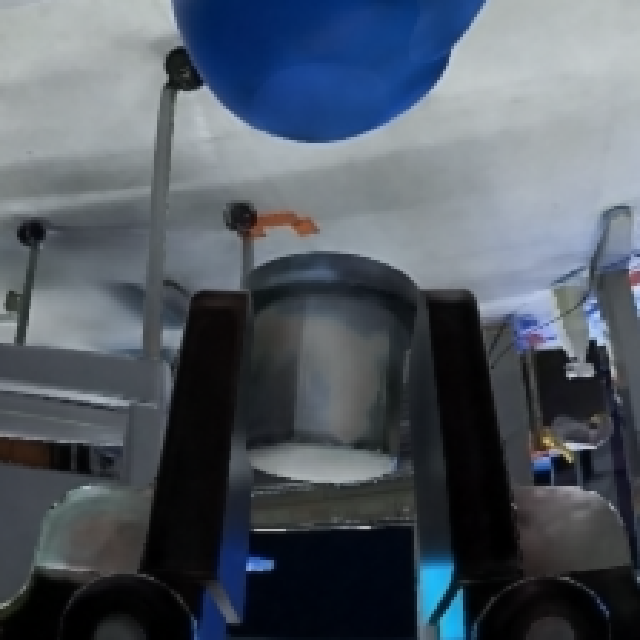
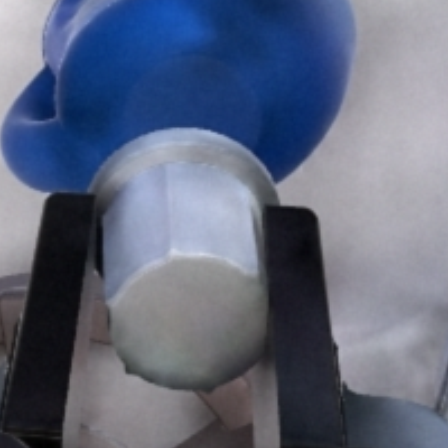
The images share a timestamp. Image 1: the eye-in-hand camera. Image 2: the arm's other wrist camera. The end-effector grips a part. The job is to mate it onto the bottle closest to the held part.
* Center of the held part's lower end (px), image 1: (330, 301)
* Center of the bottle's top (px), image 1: (322, 105)
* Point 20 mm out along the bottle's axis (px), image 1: (326, 210)
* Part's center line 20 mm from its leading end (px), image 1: (320, 436)
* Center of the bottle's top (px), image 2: (189, 121)
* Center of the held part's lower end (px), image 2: (181, 212)
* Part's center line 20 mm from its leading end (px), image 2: (189, 305)
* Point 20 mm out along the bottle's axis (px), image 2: (186, 162)
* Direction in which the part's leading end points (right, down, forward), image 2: [-0.02, -0.36, 0.93]
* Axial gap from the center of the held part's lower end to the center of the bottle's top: 35 mm
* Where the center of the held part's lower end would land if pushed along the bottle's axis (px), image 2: (188, 131)
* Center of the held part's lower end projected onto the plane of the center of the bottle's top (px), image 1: (322, 99)
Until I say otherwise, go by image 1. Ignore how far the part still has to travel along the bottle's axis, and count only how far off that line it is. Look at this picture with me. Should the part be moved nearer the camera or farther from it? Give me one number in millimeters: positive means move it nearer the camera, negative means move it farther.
-2 mm
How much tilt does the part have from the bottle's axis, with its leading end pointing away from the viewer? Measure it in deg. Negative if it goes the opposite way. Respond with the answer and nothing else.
+10
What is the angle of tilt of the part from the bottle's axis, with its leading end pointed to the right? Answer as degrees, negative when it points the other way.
+5
